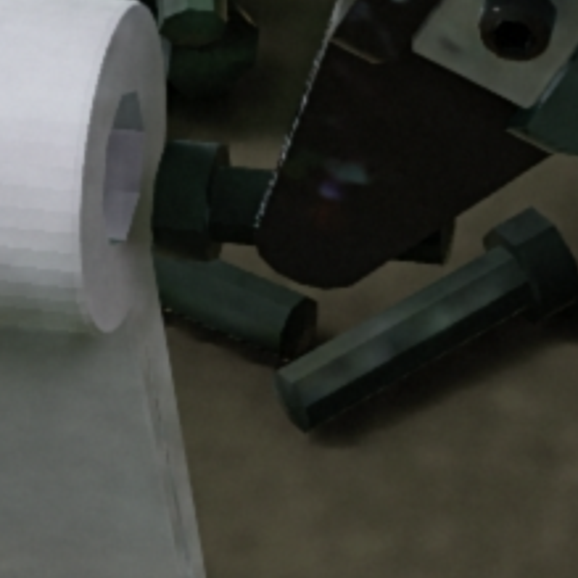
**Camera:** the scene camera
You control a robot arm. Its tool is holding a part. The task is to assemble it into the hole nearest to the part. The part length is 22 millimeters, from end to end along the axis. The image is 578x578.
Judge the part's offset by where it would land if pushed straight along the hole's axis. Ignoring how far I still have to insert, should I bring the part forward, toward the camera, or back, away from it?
I should bring it forward.

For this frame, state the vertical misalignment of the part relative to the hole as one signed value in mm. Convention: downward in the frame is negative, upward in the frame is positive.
-2 mm

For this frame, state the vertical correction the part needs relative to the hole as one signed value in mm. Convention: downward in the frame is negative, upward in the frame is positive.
+2 mm
